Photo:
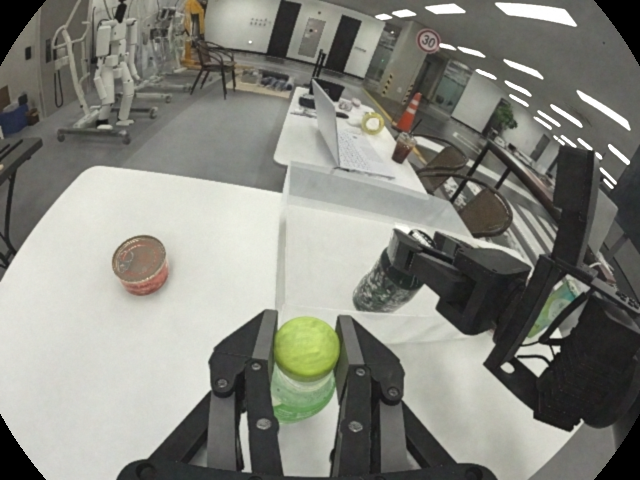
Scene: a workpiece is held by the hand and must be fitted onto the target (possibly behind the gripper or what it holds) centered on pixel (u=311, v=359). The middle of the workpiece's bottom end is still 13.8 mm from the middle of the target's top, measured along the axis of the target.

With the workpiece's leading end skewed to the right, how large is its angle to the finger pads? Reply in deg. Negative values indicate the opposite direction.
1
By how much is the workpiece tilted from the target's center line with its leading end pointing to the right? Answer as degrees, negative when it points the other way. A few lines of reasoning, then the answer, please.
Leading end at [305, 352]
10 mm back along its center line: [306, 345]
If it were straight, that would be at [310, 345]
The difference has a component of 3.9 px to the left
At about 2.19 px/mm, that's 3.9 / 2.19 = 1.8 mm
Its top leans asin(1.8 / 10) = 10° that way, so its leading end points to the right
Final answer: 10
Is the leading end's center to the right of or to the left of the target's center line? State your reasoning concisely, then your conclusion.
Leading end at [305, 352], target at [311, 359]
Gap along the axis ≈ 13.8 mm
Pushed straight on, it lands at [299, 360]
Its miss has a component of 12.0 px to the left
Scale that way ≈ 1.84 px/mm
Offset = 12.0 / 1.84 = 6.5 mm
Final answer: left
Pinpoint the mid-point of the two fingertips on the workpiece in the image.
[305, 334]
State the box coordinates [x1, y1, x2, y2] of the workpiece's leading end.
[273, 324, 337, 382]
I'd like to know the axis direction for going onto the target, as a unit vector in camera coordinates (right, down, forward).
[-0.28, 0.68, 0.68]
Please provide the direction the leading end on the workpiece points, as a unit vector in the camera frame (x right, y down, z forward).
[-0.10, 0.71, 0.70]
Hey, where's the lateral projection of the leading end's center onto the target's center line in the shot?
[318, 351]
